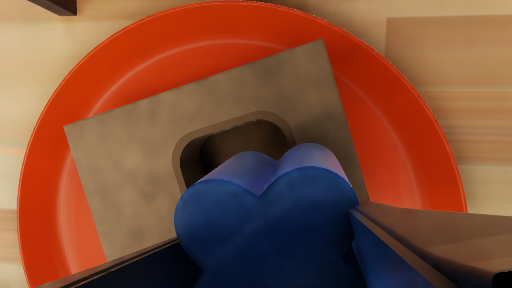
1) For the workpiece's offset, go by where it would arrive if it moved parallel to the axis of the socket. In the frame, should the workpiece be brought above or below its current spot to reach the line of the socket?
Above
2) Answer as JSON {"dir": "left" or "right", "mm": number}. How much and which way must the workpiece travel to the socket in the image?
{"dir": "left", "mm": 14.4}
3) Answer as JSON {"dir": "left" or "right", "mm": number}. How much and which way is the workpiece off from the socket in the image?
{"dir": "right", "mm": 14.4}
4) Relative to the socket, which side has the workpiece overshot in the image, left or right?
Right
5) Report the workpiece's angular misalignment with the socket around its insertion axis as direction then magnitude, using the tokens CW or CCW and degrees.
CW 9
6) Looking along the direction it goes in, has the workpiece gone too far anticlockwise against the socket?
No
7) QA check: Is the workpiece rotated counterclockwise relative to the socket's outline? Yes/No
No
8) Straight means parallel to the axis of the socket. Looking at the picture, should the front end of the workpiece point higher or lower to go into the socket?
lower
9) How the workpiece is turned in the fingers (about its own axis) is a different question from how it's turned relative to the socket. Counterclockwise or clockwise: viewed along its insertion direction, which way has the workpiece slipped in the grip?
It has slipped clockwise in the grip.
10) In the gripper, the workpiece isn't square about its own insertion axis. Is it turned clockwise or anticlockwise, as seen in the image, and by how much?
clockwise, 6°
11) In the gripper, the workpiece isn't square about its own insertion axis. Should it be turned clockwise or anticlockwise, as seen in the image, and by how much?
anticlockwise, 6°
